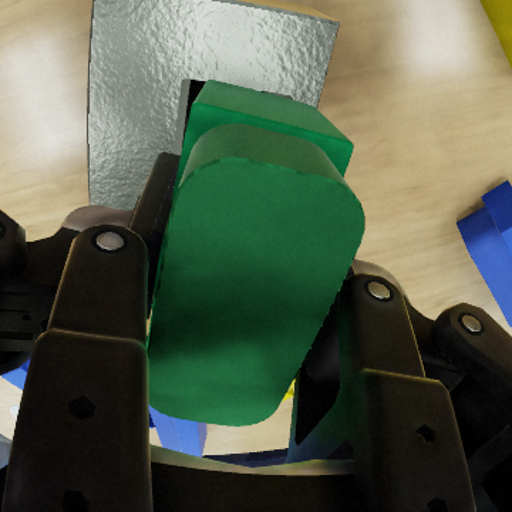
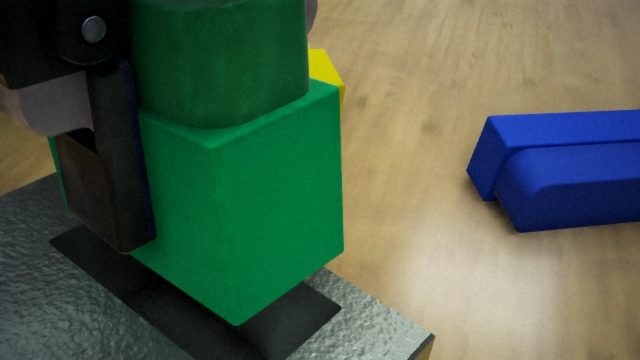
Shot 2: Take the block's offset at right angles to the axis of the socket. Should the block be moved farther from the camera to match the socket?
No

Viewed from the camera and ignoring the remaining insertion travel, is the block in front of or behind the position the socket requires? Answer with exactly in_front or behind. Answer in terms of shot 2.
behind

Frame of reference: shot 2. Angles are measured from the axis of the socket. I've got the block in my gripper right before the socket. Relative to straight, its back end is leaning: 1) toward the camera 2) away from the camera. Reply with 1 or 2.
2

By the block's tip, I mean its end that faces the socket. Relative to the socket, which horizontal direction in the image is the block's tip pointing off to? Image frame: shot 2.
Right

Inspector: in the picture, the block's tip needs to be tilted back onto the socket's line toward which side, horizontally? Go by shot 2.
Left

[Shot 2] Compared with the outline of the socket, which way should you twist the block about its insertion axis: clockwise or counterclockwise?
Twist it counterclockwise.

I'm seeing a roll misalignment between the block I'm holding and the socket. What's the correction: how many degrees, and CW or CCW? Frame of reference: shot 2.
4.4° CCW

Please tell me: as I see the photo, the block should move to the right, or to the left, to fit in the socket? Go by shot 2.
To the left
